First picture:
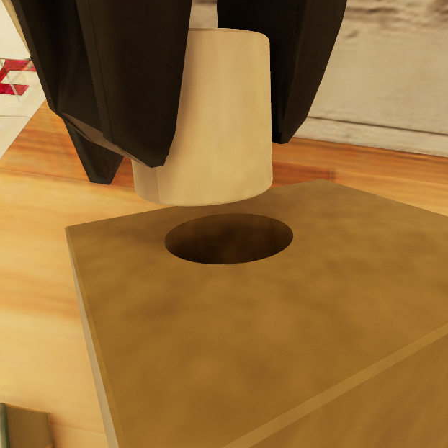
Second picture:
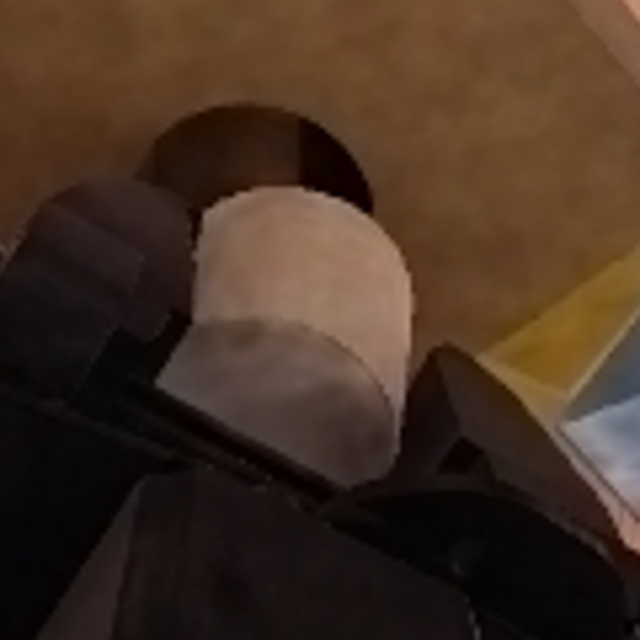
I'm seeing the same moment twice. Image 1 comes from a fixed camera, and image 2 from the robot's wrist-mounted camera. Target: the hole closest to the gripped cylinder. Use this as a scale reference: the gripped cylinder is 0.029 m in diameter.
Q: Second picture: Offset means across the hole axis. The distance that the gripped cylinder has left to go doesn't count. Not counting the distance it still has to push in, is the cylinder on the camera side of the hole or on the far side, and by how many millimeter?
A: On the far side, 2 mm.

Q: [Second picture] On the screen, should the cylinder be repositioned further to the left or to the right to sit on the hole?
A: It should be repositioned further to the left.

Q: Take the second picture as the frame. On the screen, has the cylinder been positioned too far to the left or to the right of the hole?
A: It has been positioned too far to the right.
